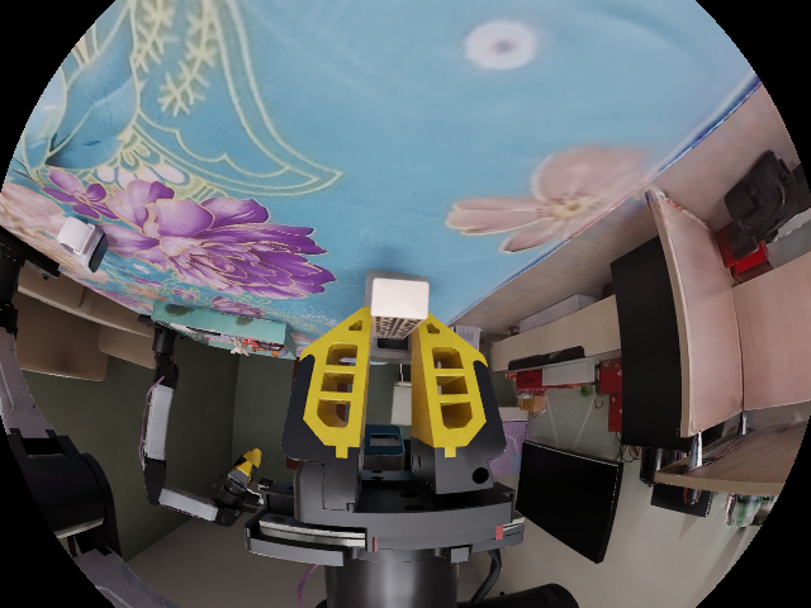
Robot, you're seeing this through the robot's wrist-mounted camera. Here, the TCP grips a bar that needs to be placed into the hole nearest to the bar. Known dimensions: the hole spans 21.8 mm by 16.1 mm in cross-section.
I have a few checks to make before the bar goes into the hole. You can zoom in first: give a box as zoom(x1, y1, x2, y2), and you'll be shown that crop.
zoom(320, 240, 450, 370)
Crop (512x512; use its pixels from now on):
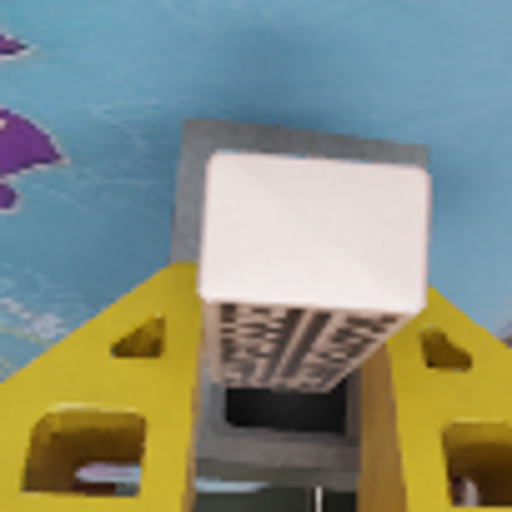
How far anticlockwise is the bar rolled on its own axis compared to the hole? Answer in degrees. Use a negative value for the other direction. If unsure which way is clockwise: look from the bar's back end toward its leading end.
1
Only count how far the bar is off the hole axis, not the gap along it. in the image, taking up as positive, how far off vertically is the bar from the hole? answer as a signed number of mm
+4 mm
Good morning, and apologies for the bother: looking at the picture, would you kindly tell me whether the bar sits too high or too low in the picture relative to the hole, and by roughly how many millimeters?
Too high, by 4 mm
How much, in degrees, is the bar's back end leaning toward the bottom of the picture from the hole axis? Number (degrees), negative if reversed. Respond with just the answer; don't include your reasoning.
5
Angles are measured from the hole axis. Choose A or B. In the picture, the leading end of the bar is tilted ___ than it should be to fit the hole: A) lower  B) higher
B
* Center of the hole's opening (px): (298, 380)
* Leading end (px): (271, 347)
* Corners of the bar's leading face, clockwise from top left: (214, 301), (333, 309), (329, 392), (208, 384)
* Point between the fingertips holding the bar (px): (288, 278)
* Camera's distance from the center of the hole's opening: 17.5 cm
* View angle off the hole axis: 11°
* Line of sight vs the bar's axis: 7°
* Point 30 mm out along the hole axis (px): (317, 339)
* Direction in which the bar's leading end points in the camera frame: [-0.10, 0.20, 0.98]
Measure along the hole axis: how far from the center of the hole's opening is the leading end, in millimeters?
Unclear from nearly end-on: roughly 0 to 15 mm. A side view would settle it.
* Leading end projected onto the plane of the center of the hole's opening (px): (269, 353)
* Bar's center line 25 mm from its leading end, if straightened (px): (283, 307)
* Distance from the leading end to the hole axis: 6 mm
